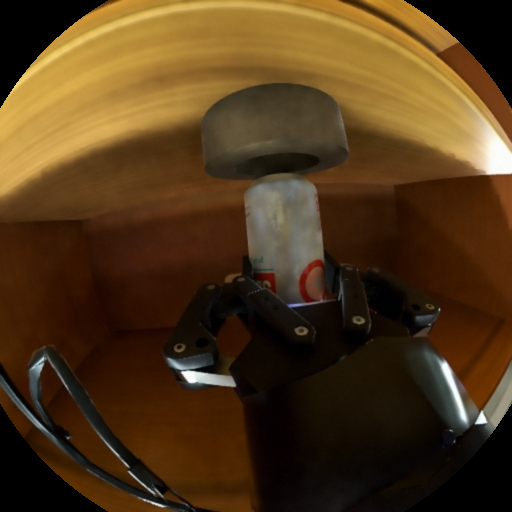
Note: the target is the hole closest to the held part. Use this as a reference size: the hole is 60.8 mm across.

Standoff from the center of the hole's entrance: 10 mm
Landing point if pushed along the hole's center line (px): (277, 171)
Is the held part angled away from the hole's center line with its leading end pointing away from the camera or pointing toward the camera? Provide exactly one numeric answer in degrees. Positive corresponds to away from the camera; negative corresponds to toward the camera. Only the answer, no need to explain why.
+10
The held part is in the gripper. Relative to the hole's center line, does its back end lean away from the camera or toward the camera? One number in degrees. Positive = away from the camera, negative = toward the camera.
-10
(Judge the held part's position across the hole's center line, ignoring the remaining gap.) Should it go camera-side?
Yes.
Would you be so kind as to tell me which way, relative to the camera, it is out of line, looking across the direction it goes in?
Away from the camera
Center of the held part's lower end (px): (279, 183)
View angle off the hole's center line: 76 degrees
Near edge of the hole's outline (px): (275, 153)
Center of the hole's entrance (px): (277, 165)
